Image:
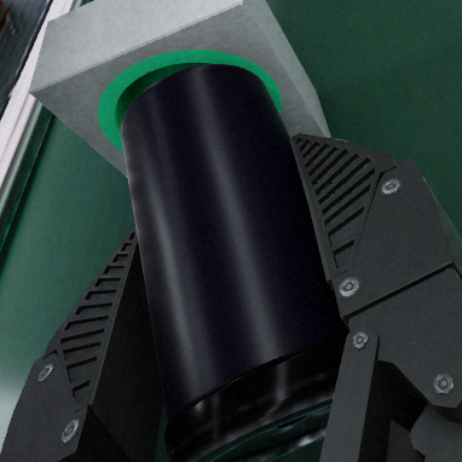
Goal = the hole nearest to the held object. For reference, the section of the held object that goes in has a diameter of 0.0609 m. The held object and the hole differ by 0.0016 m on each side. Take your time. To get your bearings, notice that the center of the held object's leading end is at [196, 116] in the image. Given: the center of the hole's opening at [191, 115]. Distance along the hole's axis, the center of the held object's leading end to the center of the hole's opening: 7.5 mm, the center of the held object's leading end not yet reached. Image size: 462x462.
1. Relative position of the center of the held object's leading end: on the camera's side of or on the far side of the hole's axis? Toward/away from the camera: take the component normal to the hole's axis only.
camera's side
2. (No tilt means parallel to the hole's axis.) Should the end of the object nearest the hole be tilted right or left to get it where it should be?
right
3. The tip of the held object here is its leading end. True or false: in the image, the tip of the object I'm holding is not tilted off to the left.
False
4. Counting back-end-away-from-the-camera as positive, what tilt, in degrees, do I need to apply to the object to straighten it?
-1.6 degrees
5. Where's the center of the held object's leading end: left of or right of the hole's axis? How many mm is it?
right, 2 mm
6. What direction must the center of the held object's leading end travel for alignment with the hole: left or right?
left
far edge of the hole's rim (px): [194, 158]
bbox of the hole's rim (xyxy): [114, 62, 266, 159]
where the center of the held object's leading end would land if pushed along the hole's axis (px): [195, 102]
